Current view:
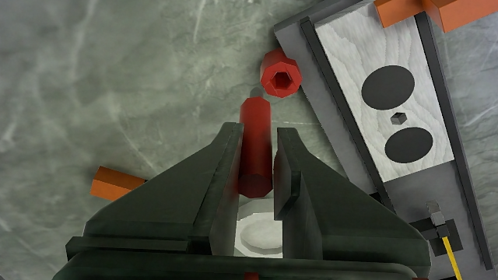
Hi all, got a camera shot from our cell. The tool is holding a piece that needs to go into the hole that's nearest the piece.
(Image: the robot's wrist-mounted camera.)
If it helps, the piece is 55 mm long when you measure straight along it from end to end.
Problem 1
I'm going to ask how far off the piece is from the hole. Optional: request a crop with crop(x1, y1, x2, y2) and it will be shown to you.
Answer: crop(190, 40, 310, 160)
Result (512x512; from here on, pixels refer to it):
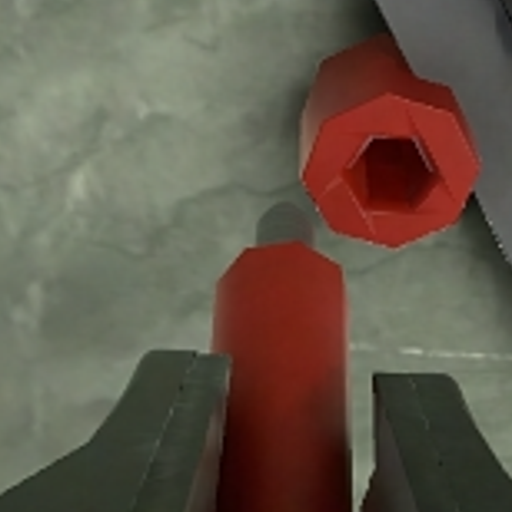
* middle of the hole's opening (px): (390, 174)
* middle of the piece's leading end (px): (285, 214)
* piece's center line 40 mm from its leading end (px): (277, 489)
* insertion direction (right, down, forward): [0.03, -0.62, 0.79]
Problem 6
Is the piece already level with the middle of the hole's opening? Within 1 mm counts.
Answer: no
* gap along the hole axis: 13 mm
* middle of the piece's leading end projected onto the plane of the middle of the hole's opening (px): (286, 152)
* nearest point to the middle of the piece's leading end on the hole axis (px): (394, 237)
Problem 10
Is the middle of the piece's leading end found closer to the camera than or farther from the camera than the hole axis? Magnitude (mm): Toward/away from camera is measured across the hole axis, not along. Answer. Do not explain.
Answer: closer, 3 mm
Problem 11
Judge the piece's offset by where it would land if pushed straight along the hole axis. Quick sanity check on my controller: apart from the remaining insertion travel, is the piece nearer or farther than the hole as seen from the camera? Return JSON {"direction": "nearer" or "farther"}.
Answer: {"direction": "nearer"}
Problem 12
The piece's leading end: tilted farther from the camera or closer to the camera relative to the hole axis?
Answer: closer
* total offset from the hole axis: 11 mm
